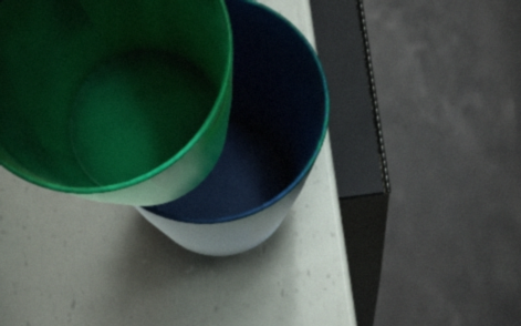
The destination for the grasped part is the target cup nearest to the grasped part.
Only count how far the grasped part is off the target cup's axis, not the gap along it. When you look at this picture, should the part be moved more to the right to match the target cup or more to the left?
right
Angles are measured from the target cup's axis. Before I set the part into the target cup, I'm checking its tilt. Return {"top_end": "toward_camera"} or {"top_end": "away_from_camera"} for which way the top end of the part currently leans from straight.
{"top_end": "toward_camera"}
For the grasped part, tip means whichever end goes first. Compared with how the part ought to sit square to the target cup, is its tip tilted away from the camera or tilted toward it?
Away from the camera
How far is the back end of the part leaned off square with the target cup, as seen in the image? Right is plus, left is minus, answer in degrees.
-7°
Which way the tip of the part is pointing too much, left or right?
It points too much to the right.
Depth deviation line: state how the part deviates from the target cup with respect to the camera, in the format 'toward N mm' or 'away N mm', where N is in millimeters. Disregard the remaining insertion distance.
toward 7.3 mm
